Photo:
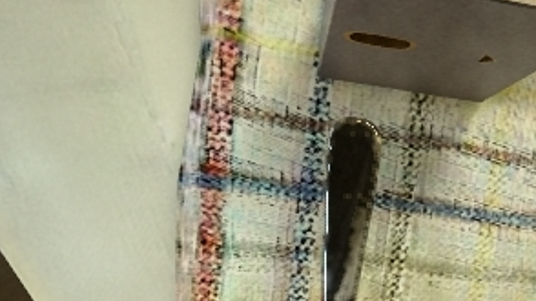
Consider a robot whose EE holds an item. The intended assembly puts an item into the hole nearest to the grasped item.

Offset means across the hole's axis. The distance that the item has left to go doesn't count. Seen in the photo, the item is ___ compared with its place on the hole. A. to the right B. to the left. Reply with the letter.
B
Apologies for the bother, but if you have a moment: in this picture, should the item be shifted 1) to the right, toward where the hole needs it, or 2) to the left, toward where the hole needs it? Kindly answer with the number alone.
1
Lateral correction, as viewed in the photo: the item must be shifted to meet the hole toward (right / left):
Right
